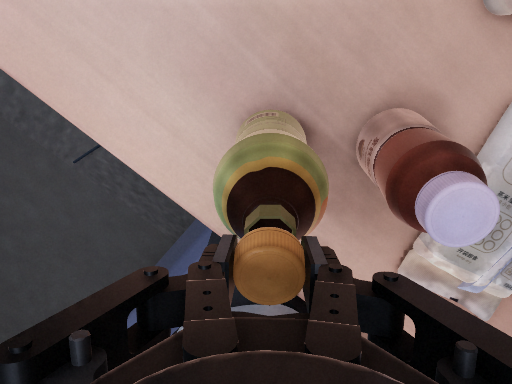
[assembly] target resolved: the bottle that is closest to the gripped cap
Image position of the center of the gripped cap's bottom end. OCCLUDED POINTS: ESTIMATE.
(269, 255)
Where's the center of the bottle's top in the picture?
(270, 239)
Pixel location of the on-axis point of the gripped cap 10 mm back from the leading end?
(269, 269)
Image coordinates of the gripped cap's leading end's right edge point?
(304, 256)
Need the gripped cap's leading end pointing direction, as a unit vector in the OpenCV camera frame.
[0.04, -0.43, 0.90]
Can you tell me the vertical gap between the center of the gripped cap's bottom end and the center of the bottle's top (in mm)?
9.6 mm
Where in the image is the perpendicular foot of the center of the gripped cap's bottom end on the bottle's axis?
(270, 250)
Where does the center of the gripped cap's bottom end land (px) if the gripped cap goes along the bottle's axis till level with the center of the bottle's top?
(269, 245)
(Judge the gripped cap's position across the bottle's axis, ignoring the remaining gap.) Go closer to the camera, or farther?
Closer.
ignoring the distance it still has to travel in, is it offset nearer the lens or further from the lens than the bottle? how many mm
further from the lens, 3.1 mm
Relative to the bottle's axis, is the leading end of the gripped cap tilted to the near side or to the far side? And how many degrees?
near side, 3°
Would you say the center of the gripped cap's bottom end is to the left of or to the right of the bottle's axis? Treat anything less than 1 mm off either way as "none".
none
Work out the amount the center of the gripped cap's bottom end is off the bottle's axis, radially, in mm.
3.1 mm
